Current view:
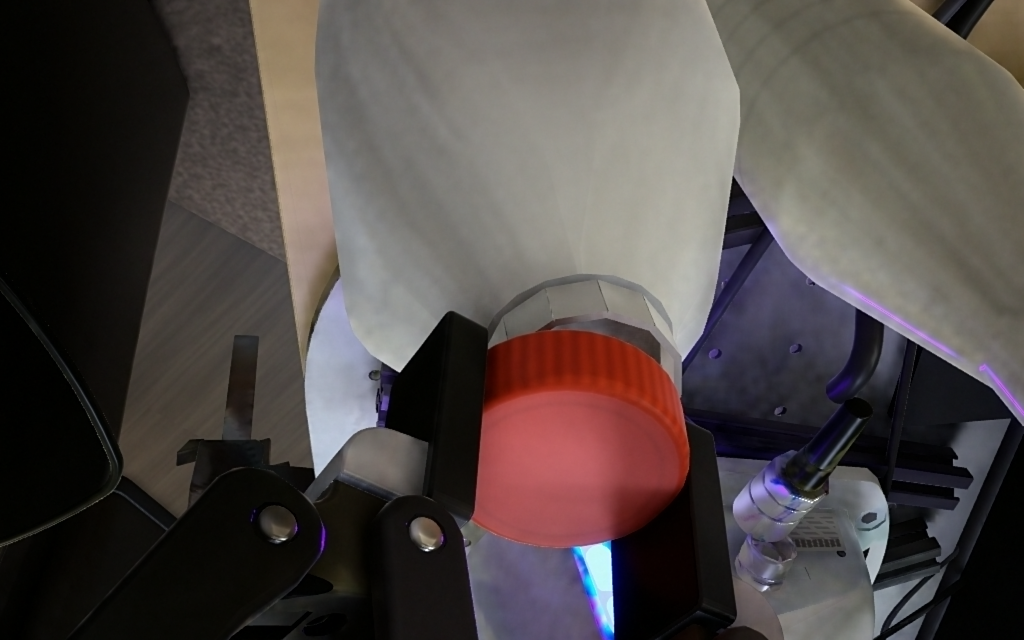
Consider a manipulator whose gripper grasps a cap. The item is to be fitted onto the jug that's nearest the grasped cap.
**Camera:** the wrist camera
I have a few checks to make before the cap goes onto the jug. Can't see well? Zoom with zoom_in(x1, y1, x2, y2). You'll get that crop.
zoom_in(320, 170, 710, 560)
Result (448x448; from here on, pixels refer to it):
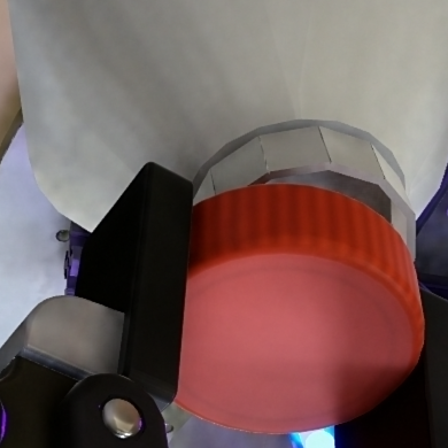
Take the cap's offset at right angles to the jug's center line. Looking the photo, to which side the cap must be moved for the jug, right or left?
Right
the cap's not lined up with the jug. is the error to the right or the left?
to the left
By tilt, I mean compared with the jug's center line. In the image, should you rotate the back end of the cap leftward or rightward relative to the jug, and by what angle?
Rightward, 9°
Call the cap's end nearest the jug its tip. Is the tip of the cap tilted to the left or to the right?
The tip is tilted to the right.
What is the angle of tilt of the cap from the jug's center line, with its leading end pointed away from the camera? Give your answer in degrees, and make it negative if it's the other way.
-1
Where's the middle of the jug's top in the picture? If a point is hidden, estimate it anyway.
x=306, y=256
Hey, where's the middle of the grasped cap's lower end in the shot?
x=277, y=281
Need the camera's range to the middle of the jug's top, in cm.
16.7 cm
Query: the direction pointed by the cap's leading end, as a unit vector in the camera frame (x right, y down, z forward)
[0.01, -0.64, 0.77]
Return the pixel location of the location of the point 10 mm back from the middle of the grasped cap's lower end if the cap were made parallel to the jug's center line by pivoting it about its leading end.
x=289, y=329
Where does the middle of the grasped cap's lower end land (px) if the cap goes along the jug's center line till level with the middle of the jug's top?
x=272, y=261
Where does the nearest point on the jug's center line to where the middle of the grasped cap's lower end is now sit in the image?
x=312, y=276
